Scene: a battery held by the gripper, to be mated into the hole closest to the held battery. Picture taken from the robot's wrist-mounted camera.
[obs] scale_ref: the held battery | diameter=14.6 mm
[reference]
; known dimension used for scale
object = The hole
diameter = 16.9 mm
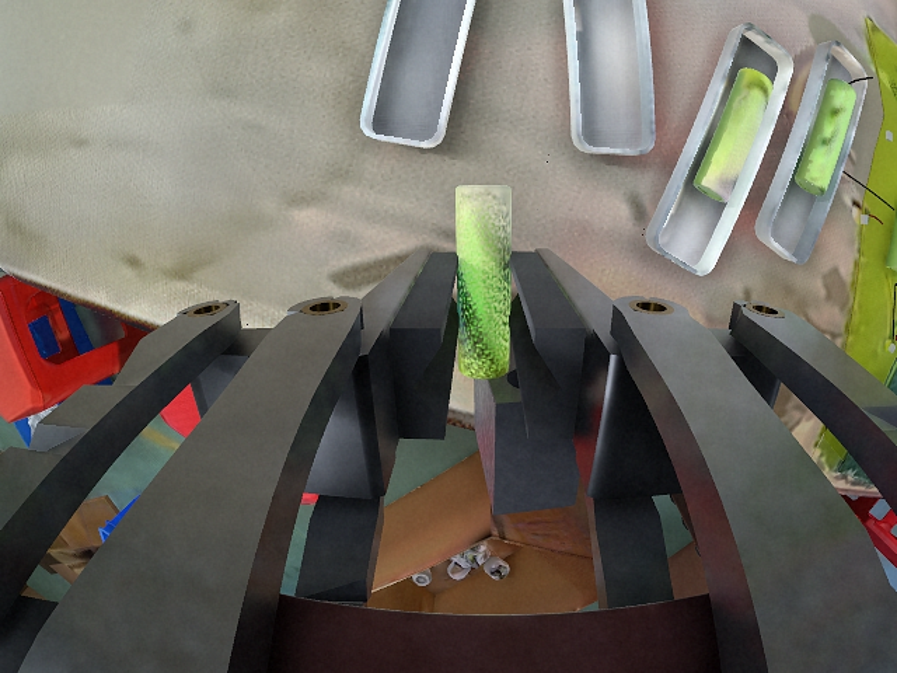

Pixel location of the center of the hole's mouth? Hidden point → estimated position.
(534, 378)
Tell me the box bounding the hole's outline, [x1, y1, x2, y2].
[506, 366, 562, 391]
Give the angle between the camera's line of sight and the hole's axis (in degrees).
64.1
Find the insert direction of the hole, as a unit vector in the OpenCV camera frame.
[0.04, 0.94, 0.35]
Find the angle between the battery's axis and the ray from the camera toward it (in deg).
67.6
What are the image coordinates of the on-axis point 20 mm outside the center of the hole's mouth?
(536, 314)
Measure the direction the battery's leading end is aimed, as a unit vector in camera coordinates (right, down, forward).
[0.02, 0.95, 0.31]
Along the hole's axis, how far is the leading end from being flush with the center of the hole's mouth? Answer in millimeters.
4.0 mm
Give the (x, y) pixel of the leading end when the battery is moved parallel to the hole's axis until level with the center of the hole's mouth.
(483, 382)
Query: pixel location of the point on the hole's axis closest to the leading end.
(534, 365)
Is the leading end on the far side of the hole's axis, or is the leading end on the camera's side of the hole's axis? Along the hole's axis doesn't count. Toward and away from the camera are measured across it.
camera's side
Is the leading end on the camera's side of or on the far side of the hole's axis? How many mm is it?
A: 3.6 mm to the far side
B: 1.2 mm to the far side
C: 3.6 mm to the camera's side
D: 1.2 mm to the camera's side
C
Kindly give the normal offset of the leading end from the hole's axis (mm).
15.5
